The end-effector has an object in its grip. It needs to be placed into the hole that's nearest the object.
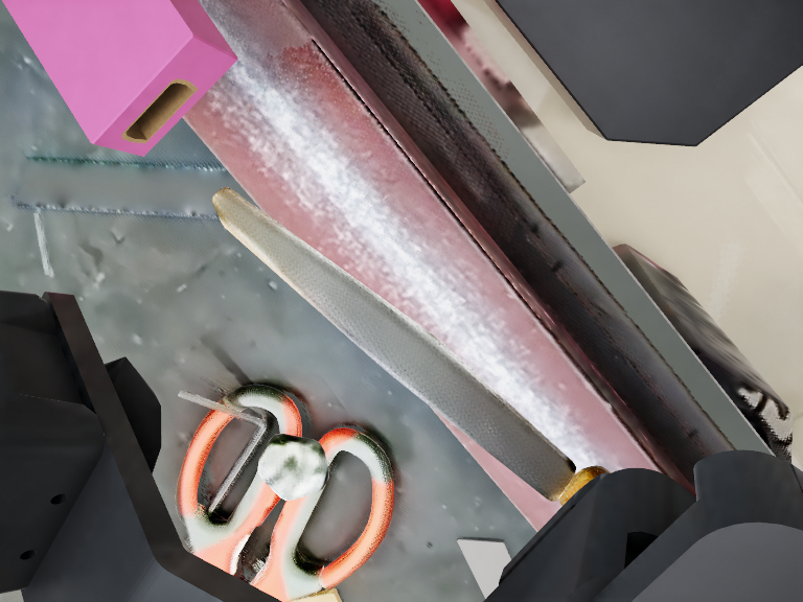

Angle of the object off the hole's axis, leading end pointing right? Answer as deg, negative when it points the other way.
-15.8
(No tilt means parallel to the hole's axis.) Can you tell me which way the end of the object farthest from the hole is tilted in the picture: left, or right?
Right
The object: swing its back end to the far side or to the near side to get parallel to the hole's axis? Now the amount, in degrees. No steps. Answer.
1.5 deg to the far side
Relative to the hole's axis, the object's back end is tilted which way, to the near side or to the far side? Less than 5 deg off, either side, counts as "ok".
ok
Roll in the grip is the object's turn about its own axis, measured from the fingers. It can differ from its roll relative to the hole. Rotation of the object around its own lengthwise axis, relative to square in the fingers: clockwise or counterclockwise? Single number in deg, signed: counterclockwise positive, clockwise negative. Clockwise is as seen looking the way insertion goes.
16.3
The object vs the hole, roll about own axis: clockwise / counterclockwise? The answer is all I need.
Counterclockwise
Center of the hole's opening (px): [159, 112]
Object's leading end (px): [214, 193]
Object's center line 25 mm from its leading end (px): [290, 256]
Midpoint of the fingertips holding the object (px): [656, 545]
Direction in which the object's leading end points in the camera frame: [-0.77, -0.62, 0.17]
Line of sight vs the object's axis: 62.9 deg
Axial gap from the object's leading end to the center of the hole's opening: 0.0251 m
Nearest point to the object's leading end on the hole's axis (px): [211, 191]
